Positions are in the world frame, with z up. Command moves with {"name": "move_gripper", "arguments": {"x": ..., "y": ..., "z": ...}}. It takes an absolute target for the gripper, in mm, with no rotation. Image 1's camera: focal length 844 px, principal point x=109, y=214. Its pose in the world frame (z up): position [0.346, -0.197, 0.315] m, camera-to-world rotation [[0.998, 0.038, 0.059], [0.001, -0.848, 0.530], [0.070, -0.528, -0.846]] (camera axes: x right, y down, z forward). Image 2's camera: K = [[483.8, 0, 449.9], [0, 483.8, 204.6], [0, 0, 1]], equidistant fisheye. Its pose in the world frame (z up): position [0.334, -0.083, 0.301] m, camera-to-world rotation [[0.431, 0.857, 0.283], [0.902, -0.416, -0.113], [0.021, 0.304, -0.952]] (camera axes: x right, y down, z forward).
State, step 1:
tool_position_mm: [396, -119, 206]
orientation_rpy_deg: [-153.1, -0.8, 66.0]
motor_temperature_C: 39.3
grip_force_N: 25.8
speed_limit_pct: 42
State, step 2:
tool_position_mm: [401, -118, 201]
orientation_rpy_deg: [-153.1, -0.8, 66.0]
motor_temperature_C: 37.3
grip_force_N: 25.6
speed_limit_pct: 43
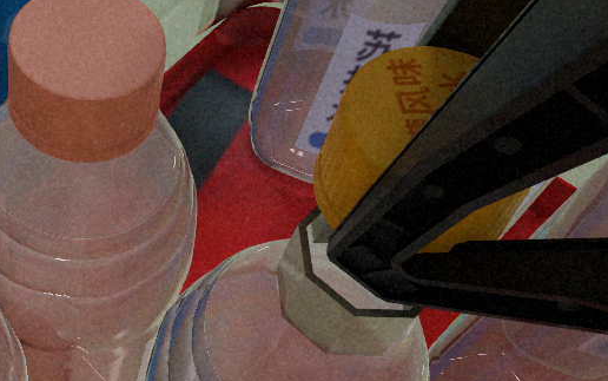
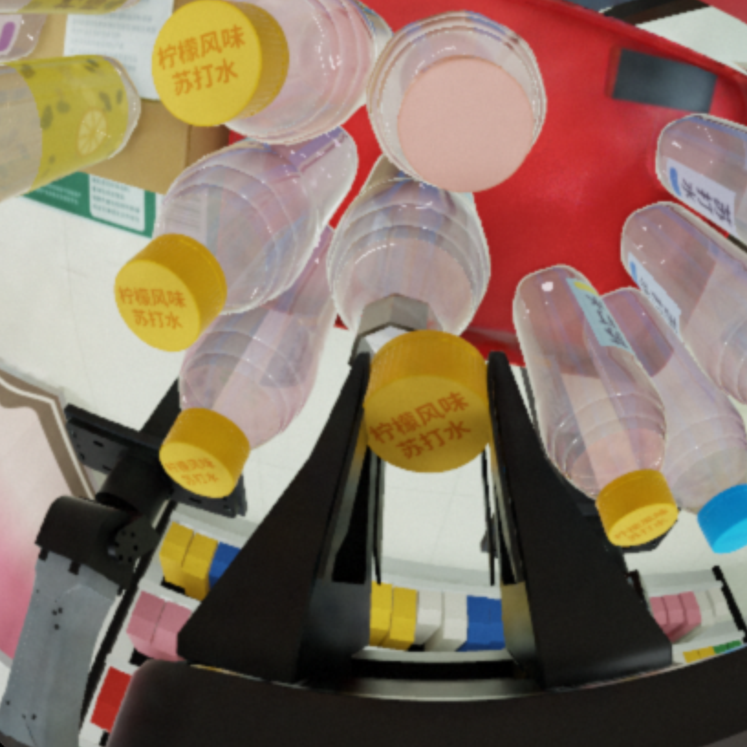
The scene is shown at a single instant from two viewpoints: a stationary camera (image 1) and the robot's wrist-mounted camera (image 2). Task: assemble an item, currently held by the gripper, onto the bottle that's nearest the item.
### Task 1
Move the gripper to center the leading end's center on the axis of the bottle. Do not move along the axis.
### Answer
{"name": "move_gripper", "arguments": {"x": 396, "y": -126, "z": 201}}
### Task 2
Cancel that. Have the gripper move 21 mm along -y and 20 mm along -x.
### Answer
{"name": "move_gripper", "arguments": {"x": 381, "y": -139, "z": 201}}
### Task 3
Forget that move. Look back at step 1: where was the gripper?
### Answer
[396, -119, 206]
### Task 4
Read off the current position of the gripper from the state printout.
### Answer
[401, -118, 201]
